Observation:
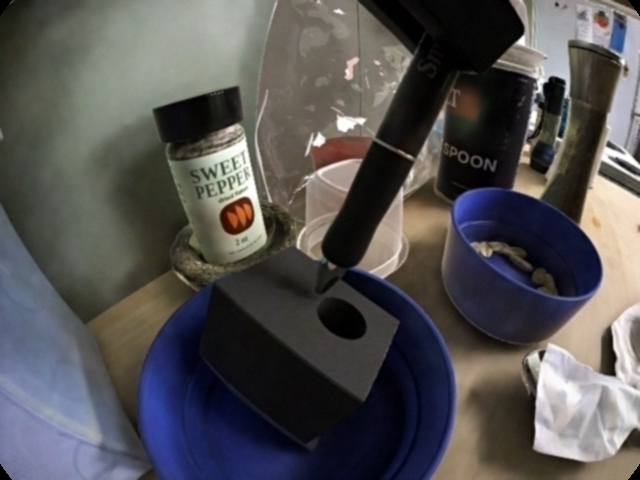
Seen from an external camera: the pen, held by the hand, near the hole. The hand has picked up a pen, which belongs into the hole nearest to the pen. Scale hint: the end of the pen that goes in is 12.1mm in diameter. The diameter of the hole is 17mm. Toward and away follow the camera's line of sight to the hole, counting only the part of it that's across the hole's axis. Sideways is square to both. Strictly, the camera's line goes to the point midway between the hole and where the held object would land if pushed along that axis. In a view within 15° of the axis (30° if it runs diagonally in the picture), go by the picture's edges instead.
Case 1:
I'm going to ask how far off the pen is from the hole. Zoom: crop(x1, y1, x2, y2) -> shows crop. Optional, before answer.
crop(240, 160, 450, 370)
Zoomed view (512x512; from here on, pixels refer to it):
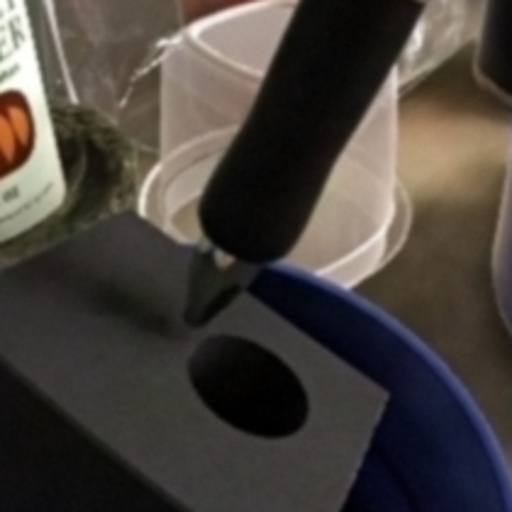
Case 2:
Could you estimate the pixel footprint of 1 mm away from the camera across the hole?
4.9
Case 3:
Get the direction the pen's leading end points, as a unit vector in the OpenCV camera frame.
[-0.38, 0.80, 0.46]
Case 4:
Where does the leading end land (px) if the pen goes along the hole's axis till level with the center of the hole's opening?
[184, 336]
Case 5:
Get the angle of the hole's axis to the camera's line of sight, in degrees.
52 degrees
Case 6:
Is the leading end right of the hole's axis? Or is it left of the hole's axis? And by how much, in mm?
Left, 10.2 mm
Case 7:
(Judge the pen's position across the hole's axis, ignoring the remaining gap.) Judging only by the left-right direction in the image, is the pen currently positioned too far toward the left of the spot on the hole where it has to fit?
Yes
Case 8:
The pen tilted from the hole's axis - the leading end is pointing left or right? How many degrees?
Right, 1 degree
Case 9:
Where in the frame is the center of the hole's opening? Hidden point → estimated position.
[249, 383]
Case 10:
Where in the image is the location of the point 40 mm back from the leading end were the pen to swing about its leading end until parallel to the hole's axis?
[358, 34]
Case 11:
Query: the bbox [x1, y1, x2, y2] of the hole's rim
[187, 334, 308, 438]
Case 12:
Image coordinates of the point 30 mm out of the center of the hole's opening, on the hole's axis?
[381, 191]
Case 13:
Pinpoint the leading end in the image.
[192, 321]
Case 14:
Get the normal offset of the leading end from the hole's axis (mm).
10.3 mm
